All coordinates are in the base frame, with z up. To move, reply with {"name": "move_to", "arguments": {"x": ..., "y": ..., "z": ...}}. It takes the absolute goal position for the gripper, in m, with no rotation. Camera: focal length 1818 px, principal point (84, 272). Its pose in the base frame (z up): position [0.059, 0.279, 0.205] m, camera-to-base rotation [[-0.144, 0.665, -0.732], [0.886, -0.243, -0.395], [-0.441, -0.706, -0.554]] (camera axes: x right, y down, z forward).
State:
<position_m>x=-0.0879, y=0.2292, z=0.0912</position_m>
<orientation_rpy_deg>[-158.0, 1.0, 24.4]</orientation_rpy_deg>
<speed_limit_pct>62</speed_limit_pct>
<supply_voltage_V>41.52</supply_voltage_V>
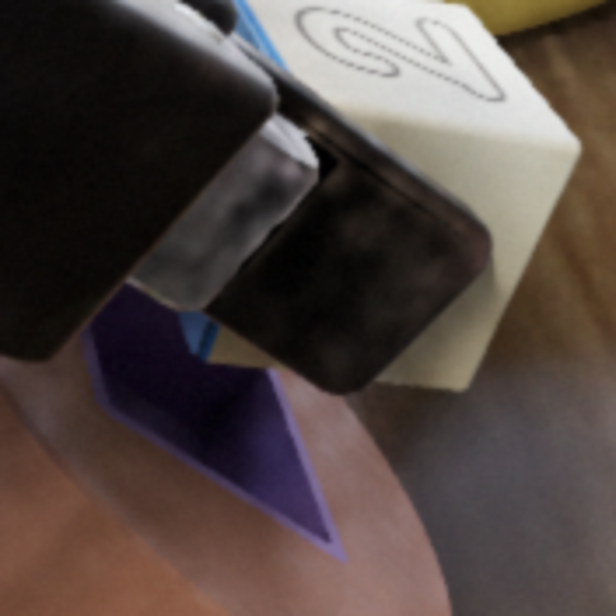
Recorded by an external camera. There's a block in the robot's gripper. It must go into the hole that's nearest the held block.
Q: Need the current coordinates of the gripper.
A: x=-0.0879, y=0.2292, z=0.0912
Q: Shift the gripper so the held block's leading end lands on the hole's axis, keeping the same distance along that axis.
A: {"name": "move_to", "arguments": {"x": -0.0875, "y": 0.2293, "z": 0.0913}}
